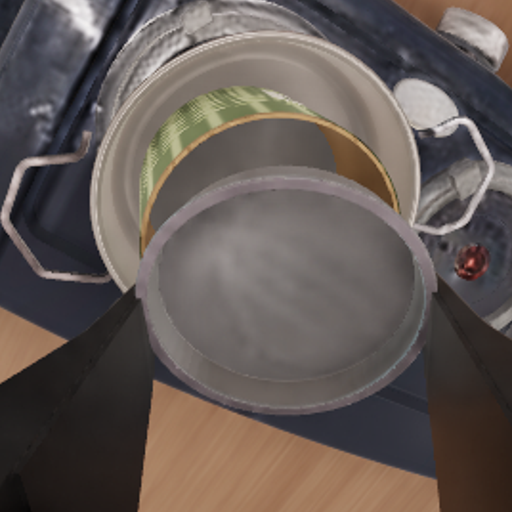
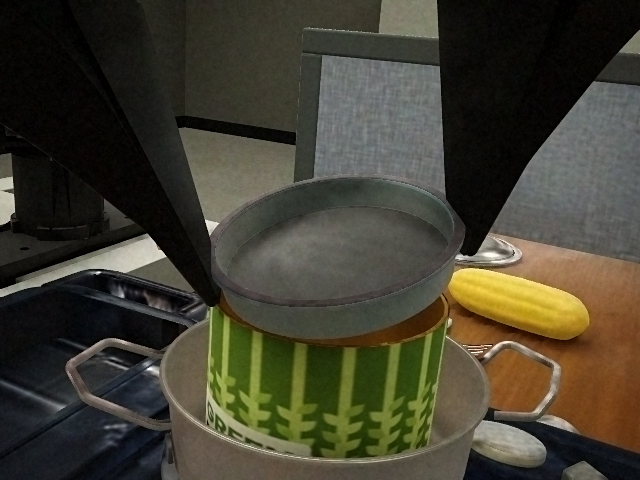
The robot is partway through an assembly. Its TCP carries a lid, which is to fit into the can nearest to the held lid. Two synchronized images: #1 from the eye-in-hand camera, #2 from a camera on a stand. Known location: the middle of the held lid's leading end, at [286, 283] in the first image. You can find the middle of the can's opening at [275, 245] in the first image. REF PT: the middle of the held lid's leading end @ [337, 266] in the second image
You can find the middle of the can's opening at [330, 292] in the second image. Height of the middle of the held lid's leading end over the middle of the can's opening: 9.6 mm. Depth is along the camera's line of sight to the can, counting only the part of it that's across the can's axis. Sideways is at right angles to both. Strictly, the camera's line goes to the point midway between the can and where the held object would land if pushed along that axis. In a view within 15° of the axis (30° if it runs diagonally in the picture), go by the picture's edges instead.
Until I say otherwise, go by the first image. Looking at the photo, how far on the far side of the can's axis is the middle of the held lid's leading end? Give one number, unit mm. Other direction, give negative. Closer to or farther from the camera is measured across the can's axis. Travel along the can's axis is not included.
5.3

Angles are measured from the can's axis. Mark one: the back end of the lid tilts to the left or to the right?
left

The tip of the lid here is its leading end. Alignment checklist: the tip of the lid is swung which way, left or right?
right

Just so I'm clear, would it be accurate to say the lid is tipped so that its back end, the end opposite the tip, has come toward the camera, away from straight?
No

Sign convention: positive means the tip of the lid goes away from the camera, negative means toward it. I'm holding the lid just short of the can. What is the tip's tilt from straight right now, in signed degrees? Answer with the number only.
-5

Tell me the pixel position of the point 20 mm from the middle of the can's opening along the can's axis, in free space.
[294, 280]

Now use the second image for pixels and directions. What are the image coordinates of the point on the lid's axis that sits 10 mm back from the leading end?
[332, 232]

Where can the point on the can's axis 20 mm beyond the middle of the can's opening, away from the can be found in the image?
[336, 220]

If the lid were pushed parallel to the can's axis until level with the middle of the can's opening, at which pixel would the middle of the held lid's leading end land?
[334, 301]

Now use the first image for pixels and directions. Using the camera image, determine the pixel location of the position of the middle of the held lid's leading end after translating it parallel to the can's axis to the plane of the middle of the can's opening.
[277, 267]

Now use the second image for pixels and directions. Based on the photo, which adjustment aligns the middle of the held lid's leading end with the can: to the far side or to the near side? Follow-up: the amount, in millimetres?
5.5 mm to the far side
